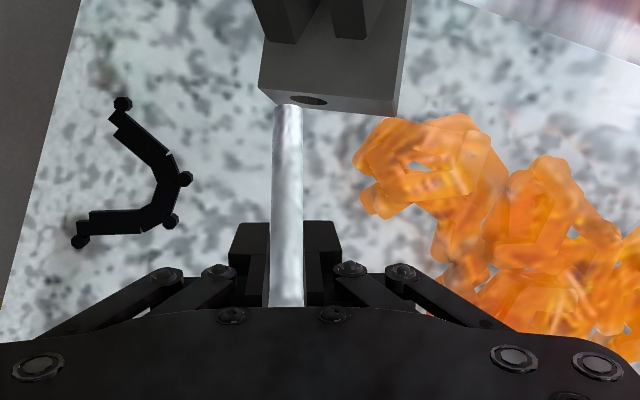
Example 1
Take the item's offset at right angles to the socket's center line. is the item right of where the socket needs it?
no
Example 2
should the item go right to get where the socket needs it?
yes
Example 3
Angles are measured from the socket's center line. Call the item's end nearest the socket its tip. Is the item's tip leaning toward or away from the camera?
It's leaning away from the camera.
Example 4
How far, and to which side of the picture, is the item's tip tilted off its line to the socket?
7° to the left
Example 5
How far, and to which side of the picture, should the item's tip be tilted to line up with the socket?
7° to the right
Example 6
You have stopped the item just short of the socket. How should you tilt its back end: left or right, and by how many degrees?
Left, 7°
